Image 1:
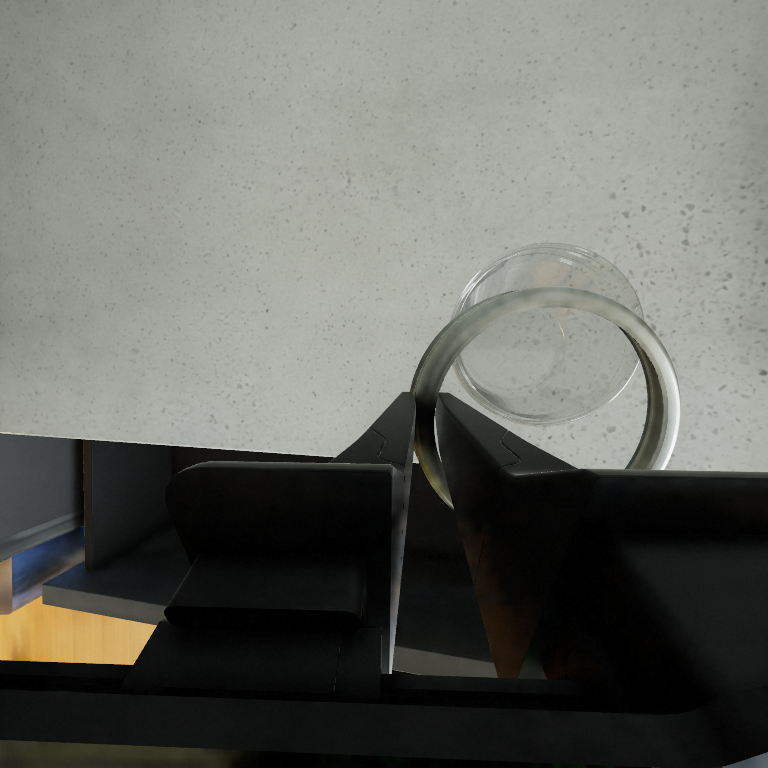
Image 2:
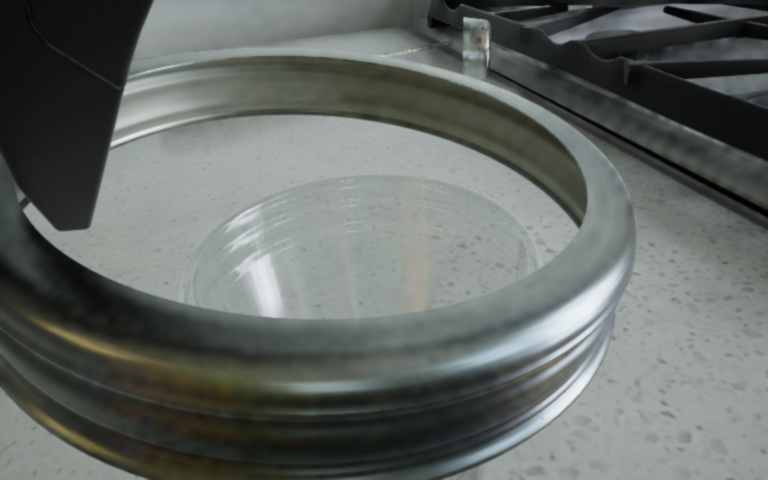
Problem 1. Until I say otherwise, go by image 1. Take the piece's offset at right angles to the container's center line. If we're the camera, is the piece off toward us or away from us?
toward us

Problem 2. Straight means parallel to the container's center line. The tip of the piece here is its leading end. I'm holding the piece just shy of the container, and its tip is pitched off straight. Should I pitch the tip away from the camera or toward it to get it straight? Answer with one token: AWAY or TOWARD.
AWAY

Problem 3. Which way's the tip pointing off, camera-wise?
Toward the camera.

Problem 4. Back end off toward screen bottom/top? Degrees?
Toward screen bottom, 5°

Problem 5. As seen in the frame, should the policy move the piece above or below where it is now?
Above

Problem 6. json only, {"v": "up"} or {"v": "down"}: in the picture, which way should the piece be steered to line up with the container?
{"v": "up"}
